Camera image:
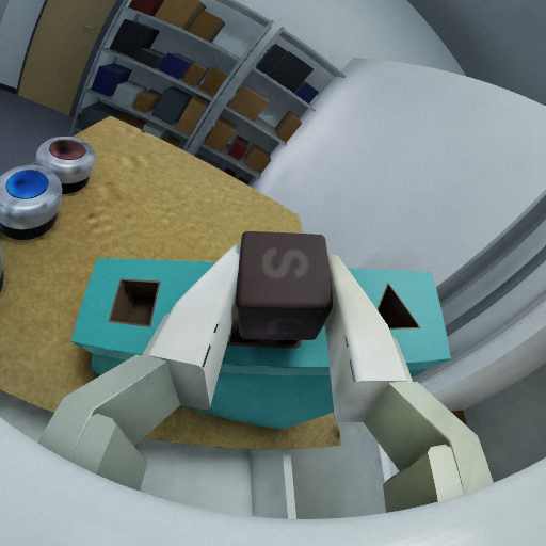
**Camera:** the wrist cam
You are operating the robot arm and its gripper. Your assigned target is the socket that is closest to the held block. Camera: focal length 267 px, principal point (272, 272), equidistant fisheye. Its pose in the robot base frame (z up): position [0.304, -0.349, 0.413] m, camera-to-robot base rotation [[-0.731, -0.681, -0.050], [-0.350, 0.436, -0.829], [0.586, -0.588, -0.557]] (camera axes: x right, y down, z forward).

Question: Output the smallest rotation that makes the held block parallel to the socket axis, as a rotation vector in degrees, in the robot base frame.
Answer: [-3, -1, 2]
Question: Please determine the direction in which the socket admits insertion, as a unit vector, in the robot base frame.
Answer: [-0.36, -0.48, -0.80]
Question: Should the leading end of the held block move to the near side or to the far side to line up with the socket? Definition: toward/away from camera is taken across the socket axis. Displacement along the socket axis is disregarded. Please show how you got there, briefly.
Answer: Leading end at (278, 306), socket at (262, 310)
Gap along the axis ≈ 11.6 mm
Pushed straight in, it lands at (277, 316)
Its miss has a component of 5.3 px to the near side
Scale that way ≈ 1.93 px/mm
Offset = 5.3 / 1.93 = 2.7 mm
Answer: Far side
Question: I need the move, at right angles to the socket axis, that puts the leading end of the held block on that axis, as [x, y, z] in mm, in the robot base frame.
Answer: [7.0, 0.0, -3.2]
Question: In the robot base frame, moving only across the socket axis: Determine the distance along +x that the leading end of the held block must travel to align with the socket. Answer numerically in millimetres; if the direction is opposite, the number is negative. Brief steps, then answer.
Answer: Move right ≈ -7.1 mm, along [-0.78, -0.32, 0.54]
Move to the far side ≈ 2.7 mm, along [0.51, -0.82, 0.26]
x: -7.1 × -0.78 + 2.7 × 0.51 = 6.9 mm
Answer: 6.9
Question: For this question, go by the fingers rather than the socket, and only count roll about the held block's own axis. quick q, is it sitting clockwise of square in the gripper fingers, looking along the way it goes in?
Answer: no
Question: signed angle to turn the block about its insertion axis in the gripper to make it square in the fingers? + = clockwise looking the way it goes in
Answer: +5°
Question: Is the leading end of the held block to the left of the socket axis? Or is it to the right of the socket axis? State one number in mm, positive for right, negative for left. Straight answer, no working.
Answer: 7.1
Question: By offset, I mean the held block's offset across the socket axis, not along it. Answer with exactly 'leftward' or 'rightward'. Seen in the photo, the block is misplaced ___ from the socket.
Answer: rightward
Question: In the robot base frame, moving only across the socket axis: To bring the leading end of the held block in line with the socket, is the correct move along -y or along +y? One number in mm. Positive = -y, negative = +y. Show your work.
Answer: Move right ≈ -7.1 mm, along [-0.78, -0.32, 0.54]
Move to the far side ≈ 2.7 mm, along [0.51, -0.82, 0.26]
y: -7.1 × -0.32 + 2.7 × -0.82 = 0.1 mm
Answer: -0.1
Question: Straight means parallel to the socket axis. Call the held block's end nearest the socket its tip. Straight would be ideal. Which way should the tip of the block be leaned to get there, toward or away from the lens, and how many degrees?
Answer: Away from the lens, 3°
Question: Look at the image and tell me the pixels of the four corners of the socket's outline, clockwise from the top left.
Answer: (231, 278), (297, 280), (297, 345), (224, 341)
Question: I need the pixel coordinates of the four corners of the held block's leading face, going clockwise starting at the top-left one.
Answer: (245, 275), (311, 277), (316, 341), (240, 339)
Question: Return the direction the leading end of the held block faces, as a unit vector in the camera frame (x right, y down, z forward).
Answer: [-0.05, 0.56, 0.83]
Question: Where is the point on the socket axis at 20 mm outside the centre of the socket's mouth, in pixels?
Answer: (262, 291)
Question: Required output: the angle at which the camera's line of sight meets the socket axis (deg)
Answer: 22
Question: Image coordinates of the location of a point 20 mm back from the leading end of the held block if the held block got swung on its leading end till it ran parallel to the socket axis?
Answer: (281, 285)
